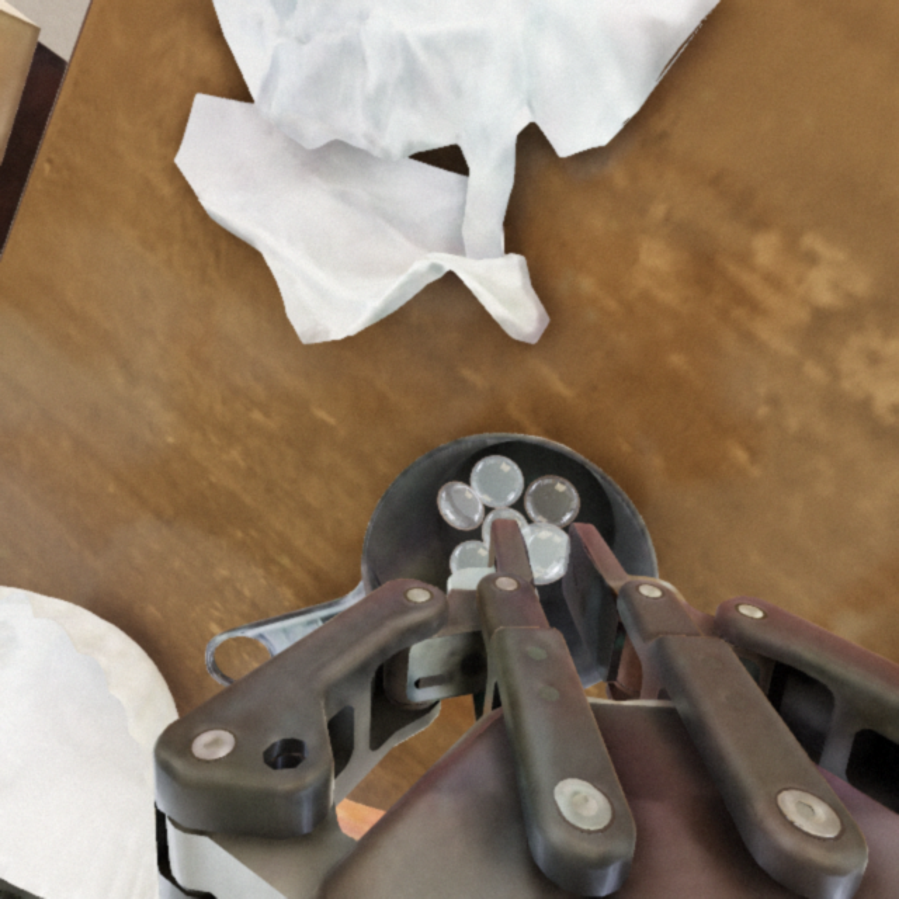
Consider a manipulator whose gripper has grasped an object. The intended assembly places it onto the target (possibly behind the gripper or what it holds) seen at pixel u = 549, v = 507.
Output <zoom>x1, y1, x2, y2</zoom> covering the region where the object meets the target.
<zoom>460, 460, 610, 610</zoom>
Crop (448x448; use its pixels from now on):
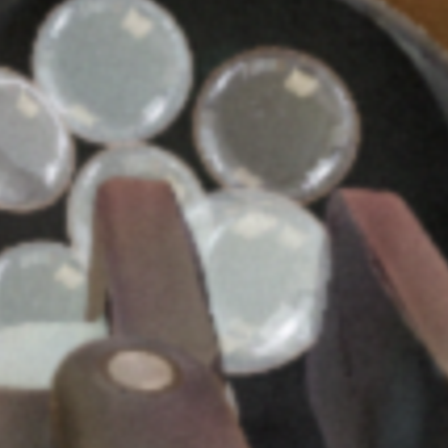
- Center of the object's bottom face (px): (233, 262)
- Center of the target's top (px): (269, 144)
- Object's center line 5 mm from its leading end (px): (240, 290)
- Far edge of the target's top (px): (255, 189)
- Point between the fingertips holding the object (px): (235, 279)
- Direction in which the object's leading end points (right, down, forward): [0.00, -0.37, 0.93]
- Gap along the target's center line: 32.6 mm
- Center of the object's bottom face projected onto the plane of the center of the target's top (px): (271, 146)
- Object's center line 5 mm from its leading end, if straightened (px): (226, 284)
